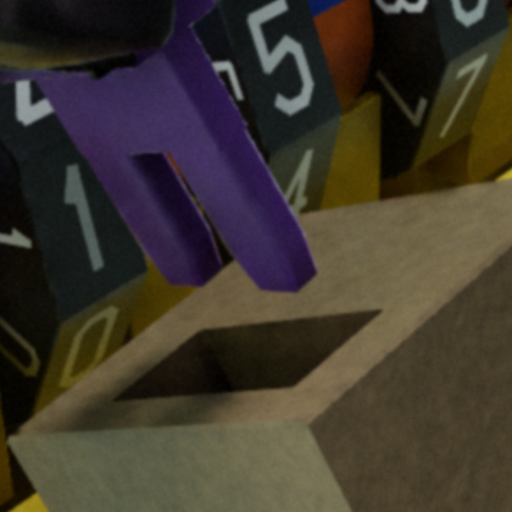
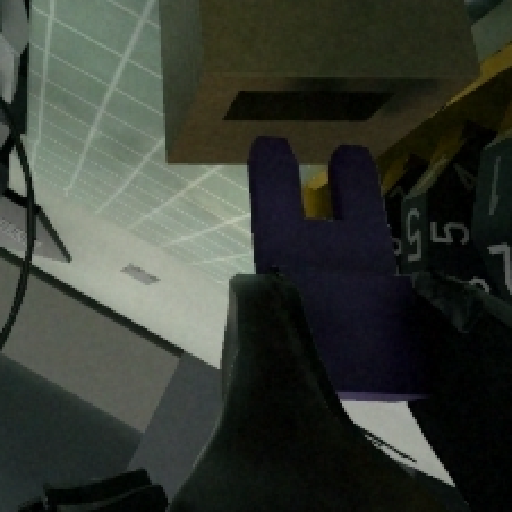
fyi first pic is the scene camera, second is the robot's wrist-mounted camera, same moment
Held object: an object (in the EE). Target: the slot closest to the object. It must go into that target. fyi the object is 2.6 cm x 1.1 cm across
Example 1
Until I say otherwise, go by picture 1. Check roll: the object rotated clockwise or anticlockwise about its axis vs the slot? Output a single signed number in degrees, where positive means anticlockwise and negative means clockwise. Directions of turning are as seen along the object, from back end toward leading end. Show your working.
Across its leading end, its midline runs from (230, 294) to (257, 270)
Matched to the slot, that would run from (232, 294) to (256, 270)
So it's rolled about 8° clockwise
So: -8
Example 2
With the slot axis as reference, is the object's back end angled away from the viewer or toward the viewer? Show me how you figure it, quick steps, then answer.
Leading end at (244, 282)
20 mm back along its center line: (142, 111)
If it were straight, that would be at (151, 101)
The difference has a component of 3.1 px toward the viewer
At about 1.8 px/mm, that's 3.1 / 1.8 = 1.7 mm
Its back end leans asin(1.7 / 20) = 5° that way, so its leading end points away from the viewer
So: Toward
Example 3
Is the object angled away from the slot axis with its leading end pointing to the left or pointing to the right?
Right
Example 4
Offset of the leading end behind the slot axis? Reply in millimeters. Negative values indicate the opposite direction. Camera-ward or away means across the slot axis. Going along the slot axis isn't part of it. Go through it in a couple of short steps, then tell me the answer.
Picture 1: leading end at (244, 282), slot at (243, 356)
Picture 2: leading end at (310, 143), slot at (305, 106)
Let g be the gap along the axis, d the offset away from picture 1's camera, and s the offset to the right in picture 1
s ≈ 3.5 mm
In picture 1 it looks 6.5 mm out along the axis: 0.96 g + 0.29 d = 6.5
In picture 2 it looks -0.1 mm across the axis (right is positive): 0.54 d - 0.84 s = -0.1
Solving: g = 5.2 mm, d = 5.3 mm
So: 5.3
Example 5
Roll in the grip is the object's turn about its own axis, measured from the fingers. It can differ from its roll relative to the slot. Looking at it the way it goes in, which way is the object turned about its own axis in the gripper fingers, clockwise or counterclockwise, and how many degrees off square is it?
9° clockwise
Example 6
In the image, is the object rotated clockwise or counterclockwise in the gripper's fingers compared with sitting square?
clockwise
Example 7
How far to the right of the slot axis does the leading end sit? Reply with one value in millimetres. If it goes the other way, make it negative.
3.5
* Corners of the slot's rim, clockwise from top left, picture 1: (110, 401), (199, 329), (385, 308), (293, 387)
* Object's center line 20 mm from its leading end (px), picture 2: (322, 240)
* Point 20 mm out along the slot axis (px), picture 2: (318, 208)
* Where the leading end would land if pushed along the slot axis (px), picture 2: (307, 118)
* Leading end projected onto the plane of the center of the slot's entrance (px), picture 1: (267, 326)
